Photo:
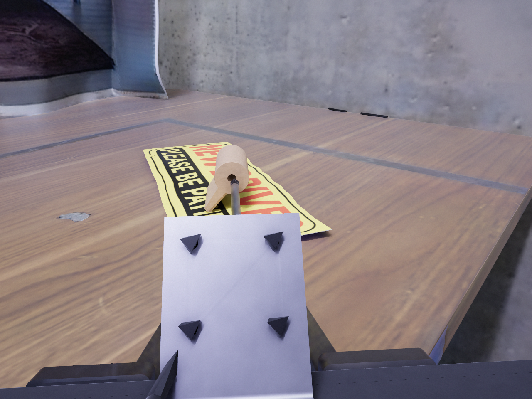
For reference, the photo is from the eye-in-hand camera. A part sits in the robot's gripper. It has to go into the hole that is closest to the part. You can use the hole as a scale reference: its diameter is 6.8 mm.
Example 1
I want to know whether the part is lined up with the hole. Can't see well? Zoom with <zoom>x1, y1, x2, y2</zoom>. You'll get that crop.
<zoom>190, 140, 290, 240</zoom>
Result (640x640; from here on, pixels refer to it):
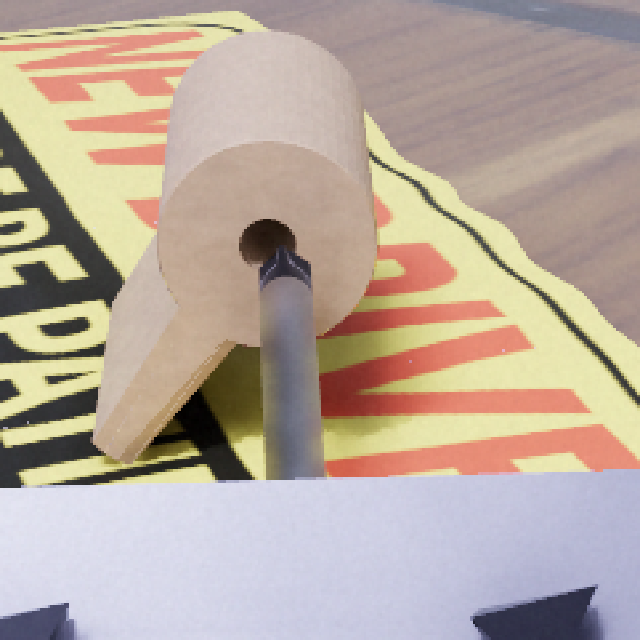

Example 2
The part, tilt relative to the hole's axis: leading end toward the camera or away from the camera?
toward

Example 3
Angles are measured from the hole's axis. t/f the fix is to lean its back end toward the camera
true

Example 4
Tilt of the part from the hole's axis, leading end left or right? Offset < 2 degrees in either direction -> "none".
none
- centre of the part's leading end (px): (283, 252)
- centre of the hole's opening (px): (267, 245)
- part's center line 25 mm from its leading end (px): (287, 342)
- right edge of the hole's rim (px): (296, 245)
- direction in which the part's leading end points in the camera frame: [-0.08, -0.43, 0.90]
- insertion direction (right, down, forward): [-0.08, -0.39, 0.92]
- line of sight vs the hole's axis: 20 degrees
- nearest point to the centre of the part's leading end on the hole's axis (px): (268, 253)
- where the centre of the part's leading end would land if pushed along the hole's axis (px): (283, 244)
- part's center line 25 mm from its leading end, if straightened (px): (285, 331)
